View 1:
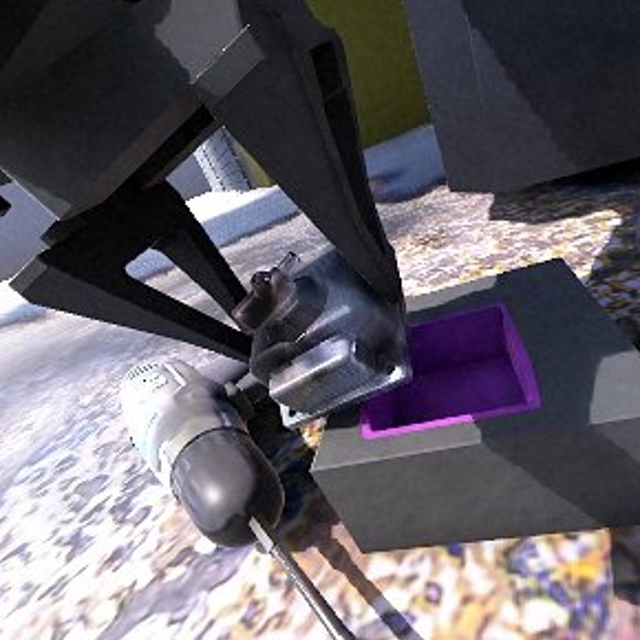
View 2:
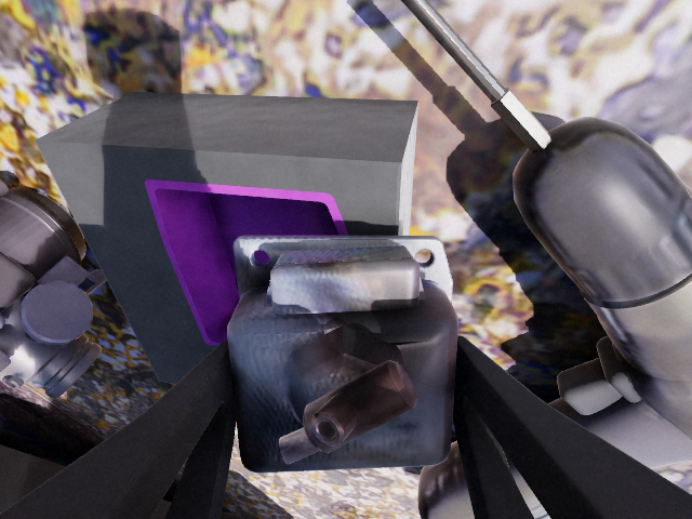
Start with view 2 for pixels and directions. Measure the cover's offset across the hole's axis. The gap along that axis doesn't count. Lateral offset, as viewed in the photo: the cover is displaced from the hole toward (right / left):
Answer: Right
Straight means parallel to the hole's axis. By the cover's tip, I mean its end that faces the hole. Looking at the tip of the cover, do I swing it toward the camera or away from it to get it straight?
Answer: Toward
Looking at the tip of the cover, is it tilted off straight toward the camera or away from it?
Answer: Away
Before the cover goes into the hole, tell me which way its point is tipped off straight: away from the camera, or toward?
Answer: Away
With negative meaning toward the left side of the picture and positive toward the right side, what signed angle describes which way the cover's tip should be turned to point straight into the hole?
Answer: +4°
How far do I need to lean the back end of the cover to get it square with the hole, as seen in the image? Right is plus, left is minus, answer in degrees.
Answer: -4°
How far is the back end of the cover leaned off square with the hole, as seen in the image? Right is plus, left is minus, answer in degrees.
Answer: 4°
